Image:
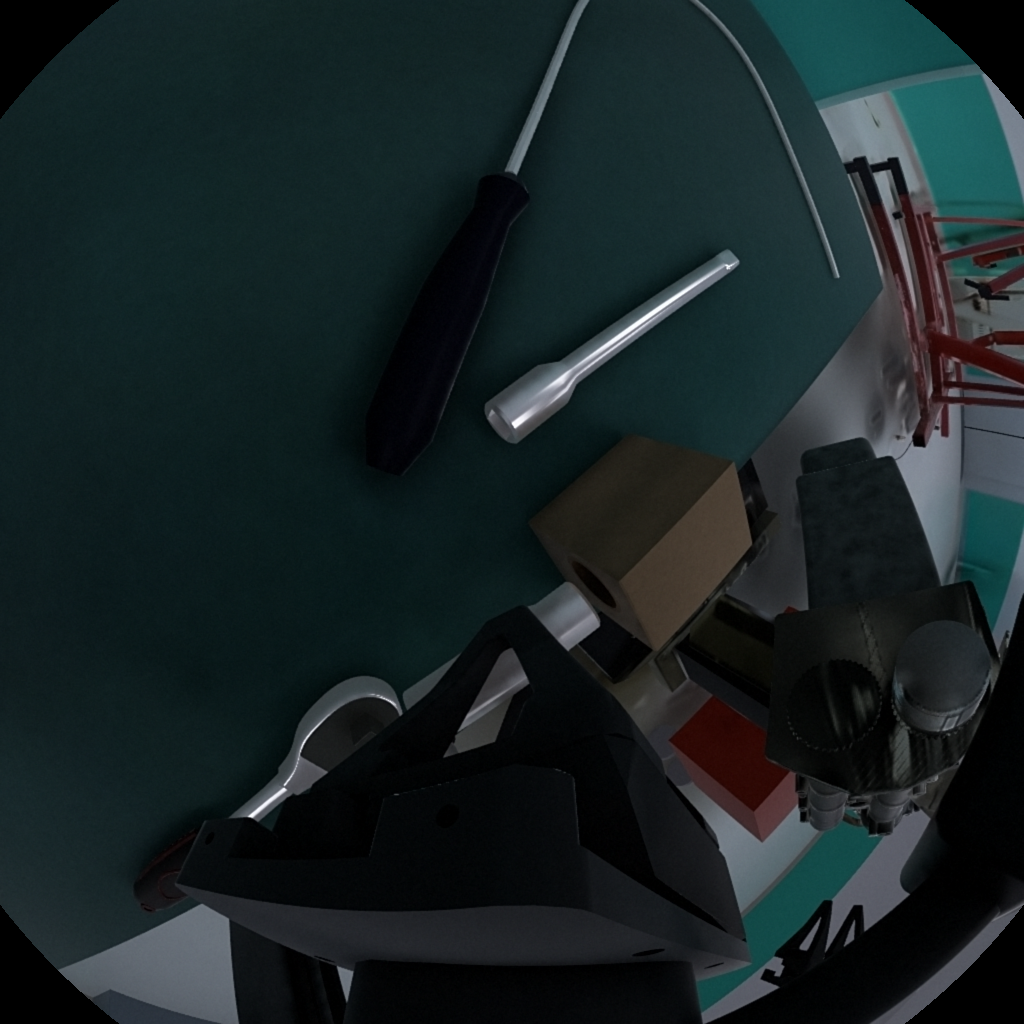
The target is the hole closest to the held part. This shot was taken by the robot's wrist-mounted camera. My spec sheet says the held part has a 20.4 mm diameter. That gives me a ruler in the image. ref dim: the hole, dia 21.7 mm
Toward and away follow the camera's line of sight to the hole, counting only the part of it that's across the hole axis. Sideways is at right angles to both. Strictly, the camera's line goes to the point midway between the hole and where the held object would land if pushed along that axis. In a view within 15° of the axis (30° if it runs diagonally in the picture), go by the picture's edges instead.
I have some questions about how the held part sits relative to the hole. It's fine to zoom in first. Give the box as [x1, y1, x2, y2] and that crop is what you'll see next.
[400, 480, 640, 720]
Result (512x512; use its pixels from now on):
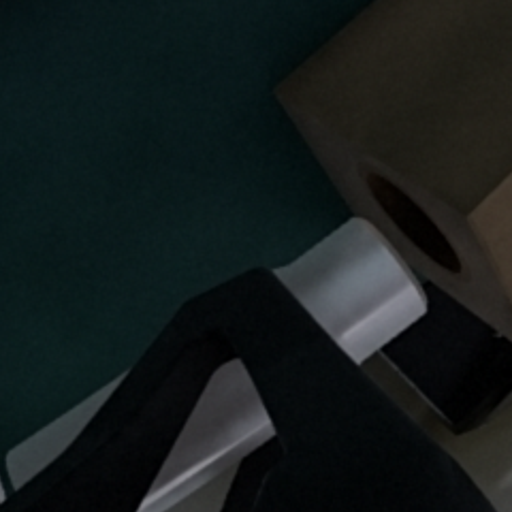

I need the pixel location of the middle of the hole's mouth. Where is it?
[413, 223]

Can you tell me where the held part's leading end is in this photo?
[394, 261]

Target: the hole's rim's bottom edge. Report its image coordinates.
[459, 272]

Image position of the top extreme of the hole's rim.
[366, 174]

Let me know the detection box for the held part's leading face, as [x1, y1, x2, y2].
[357, 213, 431, 308]

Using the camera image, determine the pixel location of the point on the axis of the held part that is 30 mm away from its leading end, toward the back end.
[231, 381]

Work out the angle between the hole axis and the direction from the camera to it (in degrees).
78°

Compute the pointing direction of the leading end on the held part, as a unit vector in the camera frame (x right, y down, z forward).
[0.81, -0.57, 0.13]

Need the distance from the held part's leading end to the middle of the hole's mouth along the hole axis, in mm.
7.6 mm

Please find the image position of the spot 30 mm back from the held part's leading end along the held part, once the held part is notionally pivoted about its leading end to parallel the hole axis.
[244, 396]

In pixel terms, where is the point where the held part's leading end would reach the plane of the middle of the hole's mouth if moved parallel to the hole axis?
[429, 227]

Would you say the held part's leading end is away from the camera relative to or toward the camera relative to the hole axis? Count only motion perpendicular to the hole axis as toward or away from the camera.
toward

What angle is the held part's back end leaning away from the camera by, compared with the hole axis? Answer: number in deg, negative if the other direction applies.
+2

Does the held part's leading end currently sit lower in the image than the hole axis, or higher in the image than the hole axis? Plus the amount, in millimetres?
lower, 2.3 mm

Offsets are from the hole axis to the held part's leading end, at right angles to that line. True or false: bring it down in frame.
False

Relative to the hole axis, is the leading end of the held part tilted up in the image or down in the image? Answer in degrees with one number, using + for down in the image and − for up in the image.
+6

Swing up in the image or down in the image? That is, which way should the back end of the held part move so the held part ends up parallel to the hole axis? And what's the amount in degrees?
down, 6°
